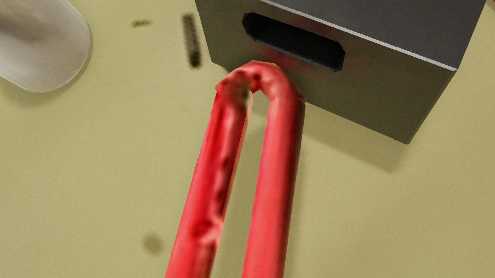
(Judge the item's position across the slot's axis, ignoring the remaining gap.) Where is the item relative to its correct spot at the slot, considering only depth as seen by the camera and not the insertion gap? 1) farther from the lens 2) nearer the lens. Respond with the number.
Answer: 1
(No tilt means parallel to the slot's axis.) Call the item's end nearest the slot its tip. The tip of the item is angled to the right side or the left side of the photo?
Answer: It is angled to the left side.
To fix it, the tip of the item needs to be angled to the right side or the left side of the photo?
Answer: It needs to be angled to the right side.
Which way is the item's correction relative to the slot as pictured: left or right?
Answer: Right
